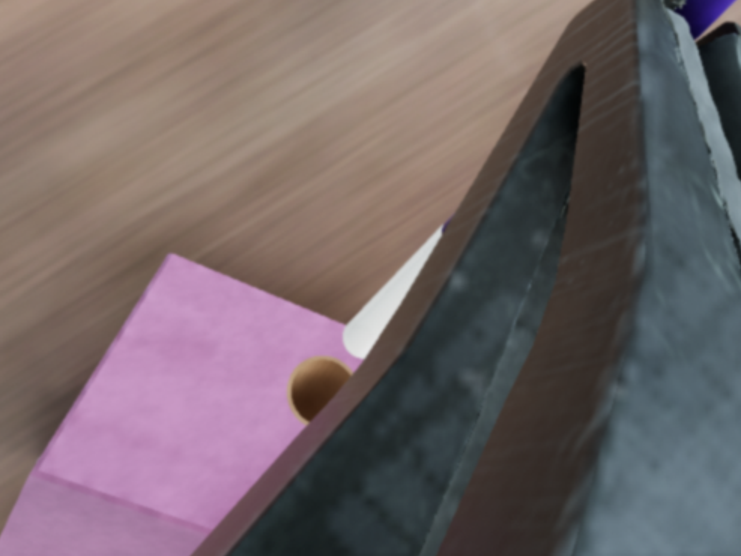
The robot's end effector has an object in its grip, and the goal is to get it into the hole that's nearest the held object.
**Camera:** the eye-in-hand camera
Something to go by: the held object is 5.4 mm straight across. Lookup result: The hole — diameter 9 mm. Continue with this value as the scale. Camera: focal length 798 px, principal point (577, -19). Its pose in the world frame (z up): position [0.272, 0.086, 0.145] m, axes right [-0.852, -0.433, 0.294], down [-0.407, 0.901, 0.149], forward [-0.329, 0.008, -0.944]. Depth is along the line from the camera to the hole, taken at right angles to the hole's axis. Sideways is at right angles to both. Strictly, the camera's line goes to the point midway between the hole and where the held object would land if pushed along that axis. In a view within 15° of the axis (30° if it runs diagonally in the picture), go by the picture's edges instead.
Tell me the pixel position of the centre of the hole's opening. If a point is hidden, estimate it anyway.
(324, 391)
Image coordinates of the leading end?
(361, 338)
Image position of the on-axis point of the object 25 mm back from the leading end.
(456, 242)
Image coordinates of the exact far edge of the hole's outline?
(342, 366)
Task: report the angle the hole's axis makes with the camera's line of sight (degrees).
33
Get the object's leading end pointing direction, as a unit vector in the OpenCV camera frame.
[-0.59, 0.67, 0.45]
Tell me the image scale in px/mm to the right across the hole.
7.3
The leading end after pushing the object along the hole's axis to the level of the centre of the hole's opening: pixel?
(336, 371)
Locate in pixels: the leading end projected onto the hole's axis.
(349, 358)
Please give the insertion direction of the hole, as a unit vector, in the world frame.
[0.00, 0.89, -0.46]
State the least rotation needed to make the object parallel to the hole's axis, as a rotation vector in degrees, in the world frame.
[3, 2, 4]
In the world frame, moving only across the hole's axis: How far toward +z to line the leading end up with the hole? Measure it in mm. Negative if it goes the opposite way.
2.8
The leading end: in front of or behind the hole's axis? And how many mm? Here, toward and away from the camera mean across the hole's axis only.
3.3 mm behind
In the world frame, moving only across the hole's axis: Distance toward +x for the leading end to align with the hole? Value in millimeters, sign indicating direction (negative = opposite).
1.1
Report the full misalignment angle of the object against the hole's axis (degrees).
5
